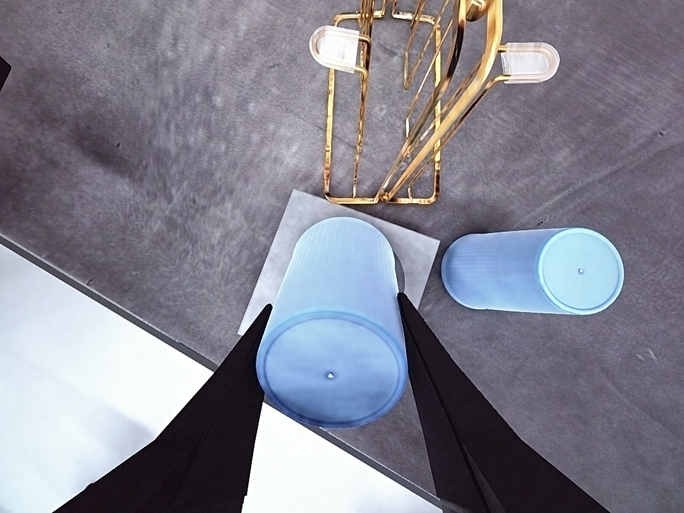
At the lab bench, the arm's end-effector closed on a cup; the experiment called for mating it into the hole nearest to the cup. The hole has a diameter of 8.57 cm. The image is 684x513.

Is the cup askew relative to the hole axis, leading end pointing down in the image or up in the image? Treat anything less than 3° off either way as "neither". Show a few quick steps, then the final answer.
Leading end at (342, 267)
50 mm back along its center line: (339, 298)
If it were straight, that would be at (344, 266)
The difference has a component of 32.3 px down in the image
At about 1.67 px/mm, that's 32.3 / 1.67 = 19.3 mm
Its rear end leans asin(19.3 / 50) = 23° that way, so its leading end points up in the image
Final answer: Up

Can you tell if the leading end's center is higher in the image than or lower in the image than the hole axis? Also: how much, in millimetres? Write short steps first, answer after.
Leading end at (342, 267), hole at (356, 281)
Gap along the axis ≈ 16.3 mm
Pushed straight in, it lands at (342, 268)
Its miss has a component of 13.6 px up in the image
Scale that way ≈ 1.13 px/mm
Offset = 13.6 / 1.13 = 12.0 mm
Final answer: 12.0 mm higher

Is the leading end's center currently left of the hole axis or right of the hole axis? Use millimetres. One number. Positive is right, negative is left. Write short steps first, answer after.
Leading end at (342, 267), hole at (356, 281)
Gap along the axis ≈ 16.3 mm
Pushed straight in, it lands at (342, 268)
Its miss has a component of 14.4 px left
Scale that way ≈ 1.12 px/mm
Offset = 14.4 / 1.12 = 12.9 mm
Final answer: -12.9

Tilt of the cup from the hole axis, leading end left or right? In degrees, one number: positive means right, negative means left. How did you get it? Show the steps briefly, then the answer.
Leading end at (342, 267)
50 mm back along its center line: (339, 298)
If it were straight, that would be at (344, 266)
The difference has a component of 4.6 px left
At about 1.66 px/mm, that's 4.6 / 1.66 = 2.8 mm
Its rear end leans asin(2.8 / 50) = 3° that way, so its leading end points right
Final answer: 3

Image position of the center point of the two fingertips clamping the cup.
(335, 301)

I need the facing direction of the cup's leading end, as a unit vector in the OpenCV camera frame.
[0.04, -0.32, 0.95]

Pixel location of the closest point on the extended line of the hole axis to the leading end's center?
(358, 282)
